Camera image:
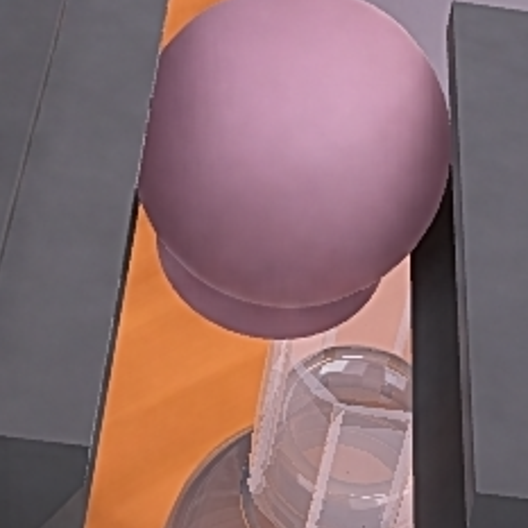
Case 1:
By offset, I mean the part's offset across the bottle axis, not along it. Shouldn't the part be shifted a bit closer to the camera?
Yes
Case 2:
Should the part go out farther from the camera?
No
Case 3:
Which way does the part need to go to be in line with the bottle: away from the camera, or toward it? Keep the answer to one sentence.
It needs to go toward the camera.
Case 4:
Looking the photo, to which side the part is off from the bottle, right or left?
Left
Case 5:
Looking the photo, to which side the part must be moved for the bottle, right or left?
Right
